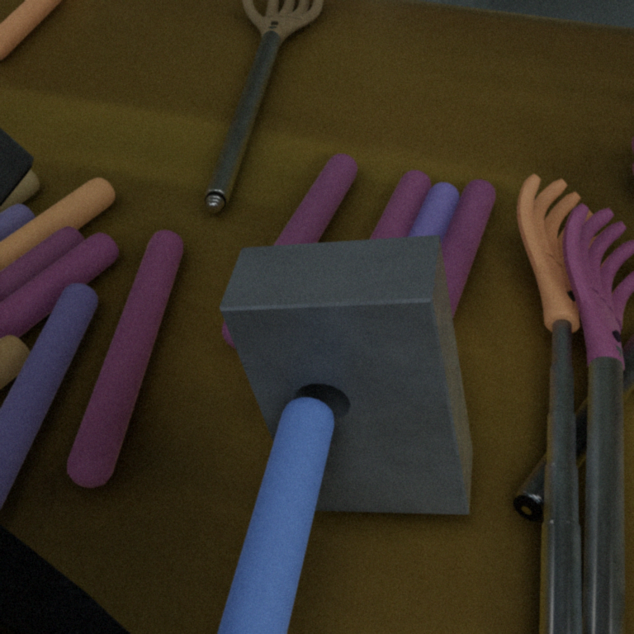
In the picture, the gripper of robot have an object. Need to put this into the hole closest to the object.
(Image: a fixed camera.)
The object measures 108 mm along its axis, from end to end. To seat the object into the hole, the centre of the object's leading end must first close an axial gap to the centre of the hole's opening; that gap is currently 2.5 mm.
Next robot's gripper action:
Move the object 2 mm to the right and 1 mm nearer to the camera. Then guide it straight in.

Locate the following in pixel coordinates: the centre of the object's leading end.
(310, 411)

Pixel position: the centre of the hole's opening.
(322, 402)

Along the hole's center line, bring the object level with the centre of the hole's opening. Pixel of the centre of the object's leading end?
(312, 403)
